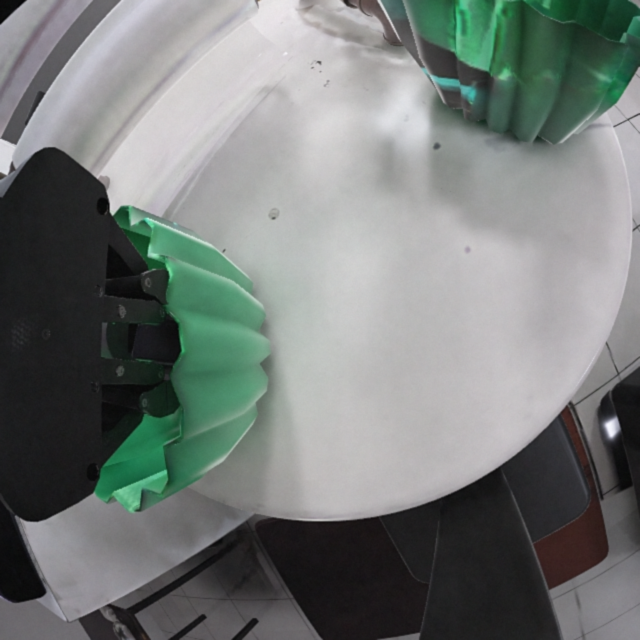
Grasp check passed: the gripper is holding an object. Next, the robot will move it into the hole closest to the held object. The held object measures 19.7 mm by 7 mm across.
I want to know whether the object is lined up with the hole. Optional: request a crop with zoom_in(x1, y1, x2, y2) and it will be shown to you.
zoom_in(90, 280, 190, 380)
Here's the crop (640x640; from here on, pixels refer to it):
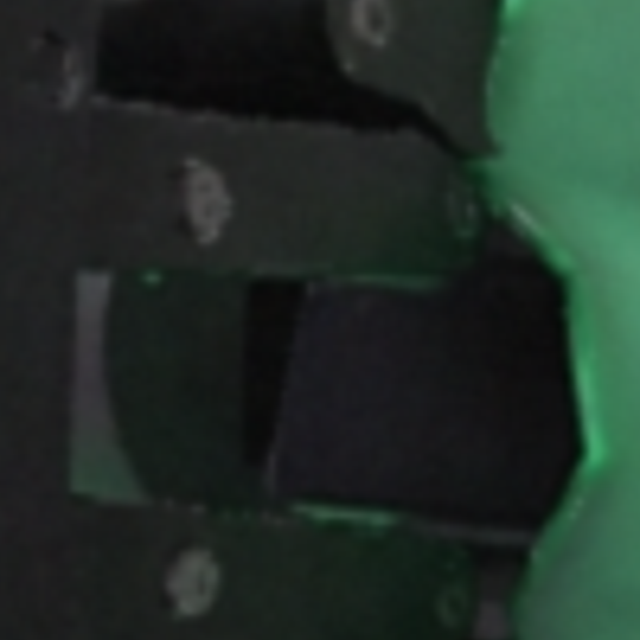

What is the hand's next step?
Tilt the object's back end 8 degrees toward the viewer, pivoting on its leading end. Roll it 13 degrees anticlockwise, as seen from its back end. Move the object 4.5 mm toward the top of the picture. Then guide it straight in.

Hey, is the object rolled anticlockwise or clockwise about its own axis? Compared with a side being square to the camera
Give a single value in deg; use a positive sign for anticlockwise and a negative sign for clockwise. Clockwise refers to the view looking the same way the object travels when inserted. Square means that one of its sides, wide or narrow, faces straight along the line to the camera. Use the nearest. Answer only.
-12
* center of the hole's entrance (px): x=286, y=344
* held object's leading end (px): x=304, y=397
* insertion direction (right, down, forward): [-0.93, 0.01, 0.38]
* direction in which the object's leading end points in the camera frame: [-0.97, 0.00, 0.24]
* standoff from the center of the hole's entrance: 2.5 mm
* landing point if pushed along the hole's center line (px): x=288, y=396
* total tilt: 8 degrees
